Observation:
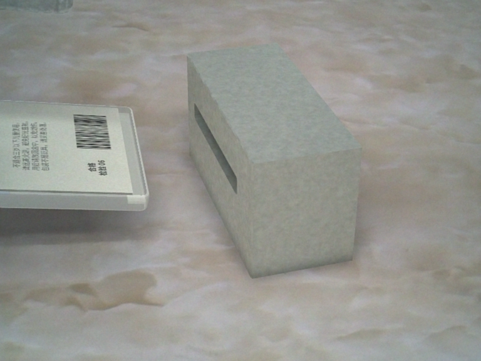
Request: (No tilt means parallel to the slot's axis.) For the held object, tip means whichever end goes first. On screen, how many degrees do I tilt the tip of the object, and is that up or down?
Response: 10°, up
